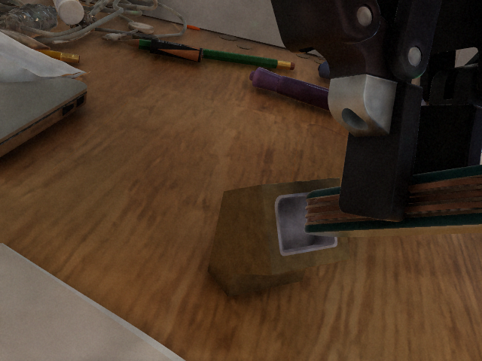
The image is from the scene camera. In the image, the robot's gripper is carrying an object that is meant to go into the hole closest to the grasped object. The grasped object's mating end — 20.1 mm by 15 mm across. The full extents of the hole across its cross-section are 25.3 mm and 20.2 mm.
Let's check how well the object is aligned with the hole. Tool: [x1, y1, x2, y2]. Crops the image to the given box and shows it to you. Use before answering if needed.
[222, 101, 482, 361]
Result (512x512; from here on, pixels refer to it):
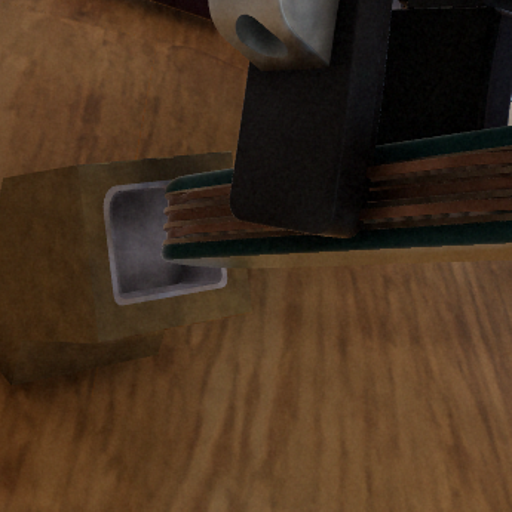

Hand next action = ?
Turn the object 12 degrees counterclockwise, as seen from its tail end. Move the object 2.1 mm down in the image. Then push it straight in.

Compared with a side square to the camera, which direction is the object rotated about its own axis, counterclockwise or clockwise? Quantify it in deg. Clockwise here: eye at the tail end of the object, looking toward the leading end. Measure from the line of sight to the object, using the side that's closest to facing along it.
clockwise, 10 degrees

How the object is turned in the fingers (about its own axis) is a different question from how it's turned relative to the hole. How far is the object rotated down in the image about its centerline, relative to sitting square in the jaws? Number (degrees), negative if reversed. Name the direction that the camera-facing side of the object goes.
-1

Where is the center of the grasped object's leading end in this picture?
(184, 226)

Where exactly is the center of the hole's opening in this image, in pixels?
(166, 238)

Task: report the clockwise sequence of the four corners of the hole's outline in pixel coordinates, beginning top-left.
(106, 192), (210, 180), (223, 282), (119, 300)

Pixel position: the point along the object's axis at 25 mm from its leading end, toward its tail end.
(277, 217)

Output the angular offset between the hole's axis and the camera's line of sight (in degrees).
38 degrees

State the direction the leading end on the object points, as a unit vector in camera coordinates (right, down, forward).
[-0.50, 0.11, 0.86]

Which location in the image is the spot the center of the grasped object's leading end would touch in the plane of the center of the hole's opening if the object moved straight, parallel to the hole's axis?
(165, 227)

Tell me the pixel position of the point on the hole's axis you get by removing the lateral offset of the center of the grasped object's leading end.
(186, 237)
